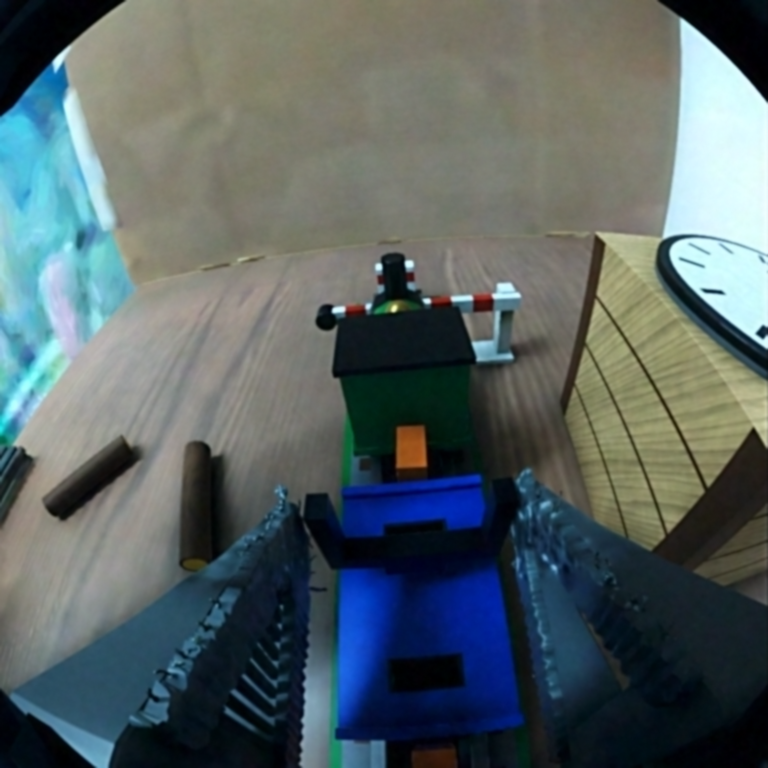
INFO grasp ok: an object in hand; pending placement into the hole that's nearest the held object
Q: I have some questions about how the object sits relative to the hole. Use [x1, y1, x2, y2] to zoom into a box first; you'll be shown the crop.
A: [340, 480, 520, 660]
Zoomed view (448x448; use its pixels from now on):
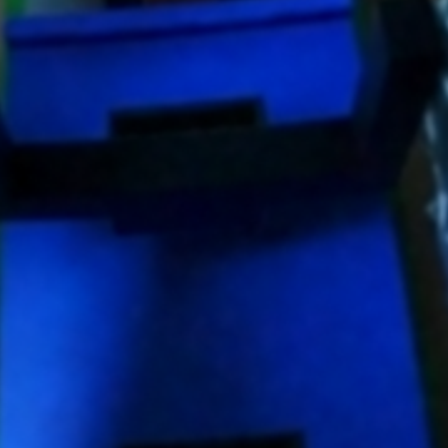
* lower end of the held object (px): x=188, y=211
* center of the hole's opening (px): x=188, y=137
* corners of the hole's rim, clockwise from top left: x=114, y=114, x=257, y=102, x=264, y=159, x=116, y=172
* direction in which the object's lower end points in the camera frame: [0.10, 0.75, 0.65]
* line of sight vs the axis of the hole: 25.9°
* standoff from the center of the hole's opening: 6.8 mm
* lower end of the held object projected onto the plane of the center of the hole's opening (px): x=190, y=228
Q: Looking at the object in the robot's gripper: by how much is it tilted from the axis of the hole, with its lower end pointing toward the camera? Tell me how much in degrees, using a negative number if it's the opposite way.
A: 0.7
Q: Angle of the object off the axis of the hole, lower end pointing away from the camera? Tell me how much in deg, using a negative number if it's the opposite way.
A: -0.7
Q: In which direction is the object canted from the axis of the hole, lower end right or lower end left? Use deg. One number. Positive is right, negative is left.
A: -0.4
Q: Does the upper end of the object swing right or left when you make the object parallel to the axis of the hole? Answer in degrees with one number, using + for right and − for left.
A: -0.4
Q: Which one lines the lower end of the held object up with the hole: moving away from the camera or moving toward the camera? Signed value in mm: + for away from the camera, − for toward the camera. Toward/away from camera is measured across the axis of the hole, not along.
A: 14.8
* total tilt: 0.9°
